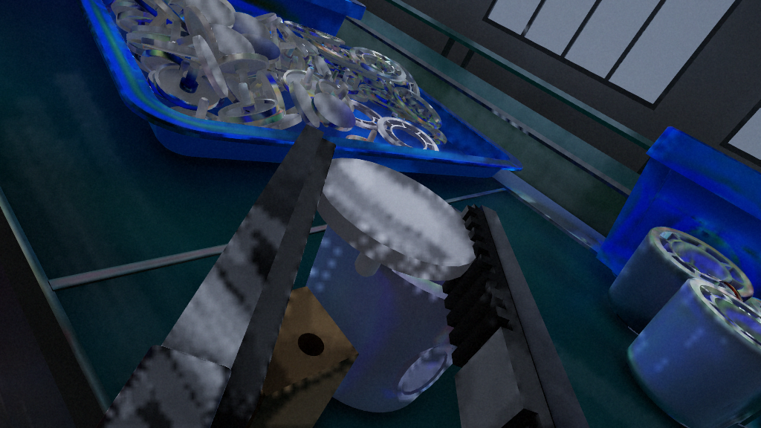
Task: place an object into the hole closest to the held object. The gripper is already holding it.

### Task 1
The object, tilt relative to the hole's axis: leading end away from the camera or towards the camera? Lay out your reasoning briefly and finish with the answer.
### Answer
If it were straight, the object would be seen about 56° from end-on
It's seen about 57° from end-on
Its top leans 57 - 56 = 1° away from the camera, so its leading end points towards the camera
So: Towards
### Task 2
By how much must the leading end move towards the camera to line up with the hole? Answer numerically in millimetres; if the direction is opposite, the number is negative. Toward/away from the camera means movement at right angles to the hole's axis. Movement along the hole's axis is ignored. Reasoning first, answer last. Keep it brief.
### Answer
Leading end at (363, 271), hole at (311, 344)
Gap along the axis ≈ 27.2 mm
Pushed straight in, it lands at (314, 357)
Its miss has a component of 10.4 px towards the camera
Scale that way ≈ 3.35 px/mm
Offset = 10.4 / 3.35 = 3.1 mm
So: -3.1
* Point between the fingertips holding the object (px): (392, 196)
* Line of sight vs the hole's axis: 44°
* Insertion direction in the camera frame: [-0.43, 0.79, 0.45]
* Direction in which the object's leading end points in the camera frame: [-0.44, 0.80, 0.42]
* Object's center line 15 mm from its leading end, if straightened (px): (396, 211)
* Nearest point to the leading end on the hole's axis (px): (357, 258)
